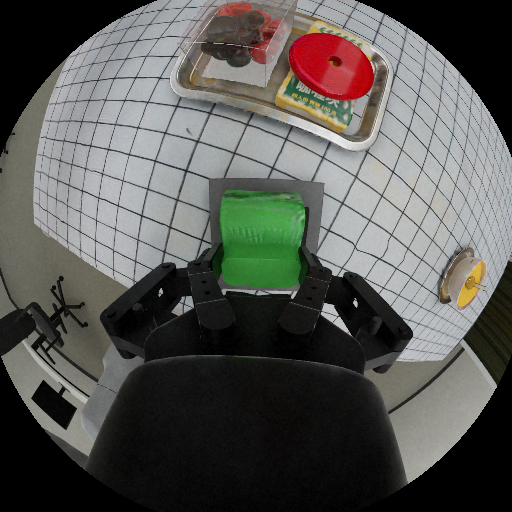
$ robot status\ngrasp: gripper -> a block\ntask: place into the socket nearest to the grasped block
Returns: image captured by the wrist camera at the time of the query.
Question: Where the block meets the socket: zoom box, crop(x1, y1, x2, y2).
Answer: crop(150, 120, 300, 270)
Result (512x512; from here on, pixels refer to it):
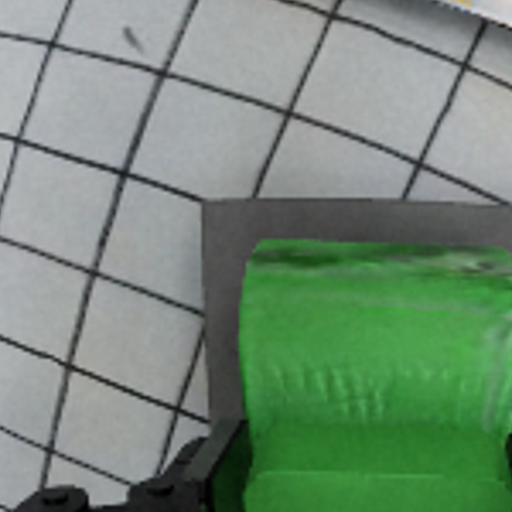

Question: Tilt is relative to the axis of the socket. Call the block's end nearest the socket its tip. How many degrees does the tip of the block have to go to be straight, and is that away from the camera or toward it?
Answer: 13°, away from the camera

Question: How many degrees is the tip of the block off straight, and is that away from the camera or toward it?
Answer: 13°, toward the camera

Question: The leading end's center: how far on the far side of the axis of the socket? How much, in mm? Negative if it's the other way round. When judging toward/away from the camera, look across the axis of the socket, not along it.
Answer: -20.0

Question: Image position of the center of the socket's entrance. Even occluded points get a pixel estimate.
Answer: (424,400)

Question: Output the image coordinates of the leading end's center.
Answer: (378,349)

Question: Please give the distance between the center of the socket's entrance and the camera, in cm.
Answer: 19.6 cm

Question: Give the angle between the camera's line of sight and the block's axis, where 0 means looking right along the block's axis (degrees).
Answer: 27°

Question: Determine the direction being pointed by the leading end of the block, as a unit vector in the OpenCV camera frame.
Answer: [0.04, -0.60, 0.80]

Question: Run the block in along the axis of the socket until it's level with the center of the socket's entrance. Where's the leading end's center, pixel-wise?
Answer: (379,340)
